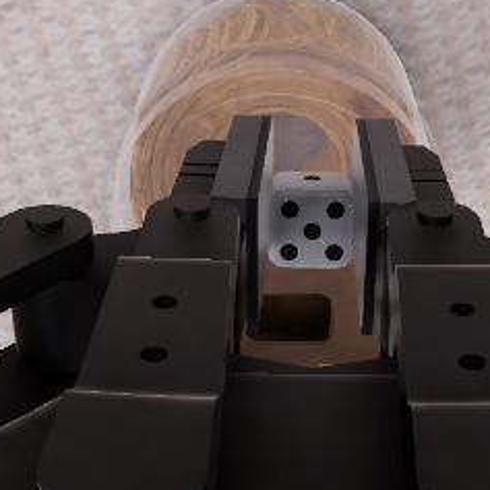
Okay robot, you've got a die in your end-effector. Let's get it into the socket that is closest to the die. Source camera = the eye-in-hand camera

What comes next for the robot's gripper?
Swing the die's tail end 10° towards the camera, pivoting on its leading end. Twist it 2° counterclockwise, as seen from its tail end. Shift the die 3.5 mm left and 4.4 mm towards the camera. Then guide it straight in.

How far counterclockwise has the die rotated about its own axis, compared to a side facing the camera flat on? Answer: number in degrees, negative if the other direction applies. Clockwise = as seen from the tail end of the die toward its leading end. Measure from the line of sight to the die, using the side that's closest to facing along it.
2
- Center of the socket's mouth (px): [289, 316]
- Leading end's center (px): [309, 258]
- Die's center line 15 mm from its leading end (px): [311, 179]
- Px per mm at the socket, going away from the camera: 2.9
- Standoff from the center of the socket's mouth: 10.2 mm
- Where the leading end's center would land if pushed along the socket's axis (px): [308, 304]
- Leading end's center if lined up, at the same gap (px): [290, 269]
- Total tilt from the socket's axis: 10°
